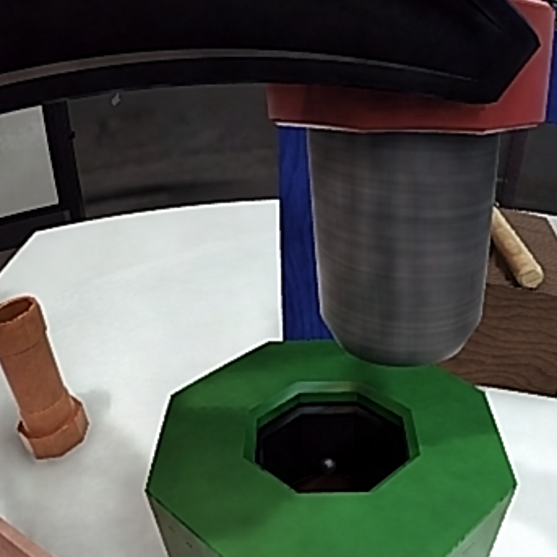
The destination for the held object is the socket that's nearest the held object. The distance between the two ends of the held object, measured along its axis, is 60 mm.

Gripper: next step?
Swing the held object's rear end 5° right, pivoting on its leading end. Move the held object 10.3 mm left and 4.9 mm toward the camera. Then push it straight in.
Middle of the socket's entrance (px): (331, 430)
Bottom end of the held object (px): (400, 332)
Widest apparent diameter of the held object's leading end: 136 px
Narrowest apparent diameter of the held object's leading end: 69 px
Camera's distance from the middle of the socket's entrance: 10.0 cm
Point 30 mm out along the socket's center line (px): (336, 276)
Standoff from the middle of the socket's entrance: 18.3 mm
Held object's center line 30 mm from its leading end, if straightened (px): (422, 153)
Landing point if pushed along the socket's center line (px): (390, 417)
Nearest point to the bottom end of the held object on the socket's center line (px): (333, 343)
